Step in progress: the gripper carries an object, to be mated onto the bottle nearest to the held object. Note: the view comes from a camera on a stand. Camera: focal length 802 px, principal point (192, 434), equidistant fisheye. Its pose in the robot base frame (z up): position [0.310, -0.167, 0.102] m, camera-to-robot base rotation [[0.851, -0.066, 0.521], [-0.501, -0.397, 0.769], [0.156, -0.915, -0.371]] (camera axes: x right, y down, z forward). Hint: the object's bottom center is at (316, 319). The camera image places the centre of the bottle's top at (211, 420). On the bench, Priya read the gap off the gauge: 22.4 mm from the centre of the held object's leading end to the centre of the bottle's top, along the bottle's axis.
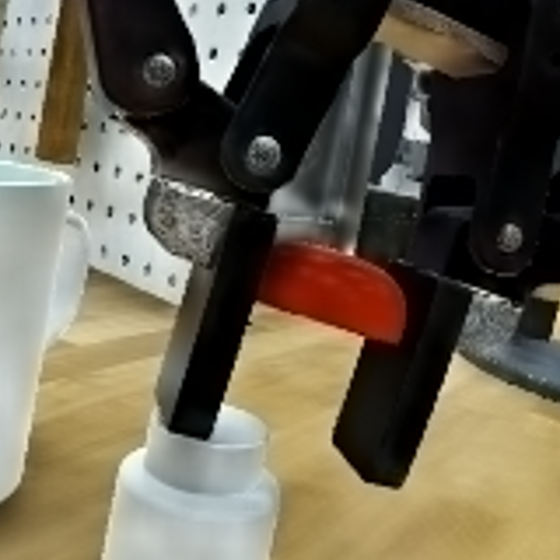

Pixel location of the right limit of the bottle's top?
(271, 432)
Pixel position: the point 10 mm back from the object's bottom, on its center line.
(333, 263)
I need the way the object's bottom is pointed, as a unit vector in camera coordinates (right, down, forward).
[-0.28, 0.94, 0.20]
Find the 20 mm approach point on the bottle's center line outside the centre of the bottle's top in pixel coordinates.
(230, 314)
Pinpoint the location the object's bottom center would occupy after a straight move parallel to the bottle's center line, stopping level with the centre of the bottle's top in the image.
(290, 438)
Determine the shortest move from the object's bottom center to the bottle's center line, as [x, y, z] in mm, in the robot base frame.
[-10.8, 10.1, 0.0]
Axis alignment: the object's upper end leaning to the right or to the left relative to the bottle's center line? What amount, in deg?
6° right
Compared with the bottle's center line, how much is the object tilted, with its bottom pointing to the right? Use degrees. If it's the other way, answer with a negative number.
-6
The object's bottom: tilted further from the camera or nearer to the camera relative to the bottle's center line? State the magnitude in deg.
10° nearer
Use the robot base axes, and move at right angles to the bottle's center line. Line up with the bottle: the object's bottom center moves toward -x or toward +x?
-x
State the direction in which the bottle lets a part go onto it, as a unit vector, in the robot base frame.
[0.00, 0.00, -1.00]
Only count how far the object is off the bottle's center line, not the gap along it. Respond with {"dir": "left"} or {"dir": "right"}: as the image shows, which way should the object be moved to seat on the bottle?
{"dir": "left"}
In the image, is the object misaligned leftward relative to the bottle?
No
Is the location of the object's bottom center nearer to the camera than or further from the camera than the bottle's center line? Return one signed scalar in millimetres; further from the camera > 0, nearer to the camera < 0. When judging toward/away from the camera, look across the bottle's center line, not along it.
-1.2
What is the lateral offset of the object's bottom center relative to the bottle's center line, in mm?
14.8
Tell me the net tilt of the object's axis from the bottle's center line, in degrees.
12
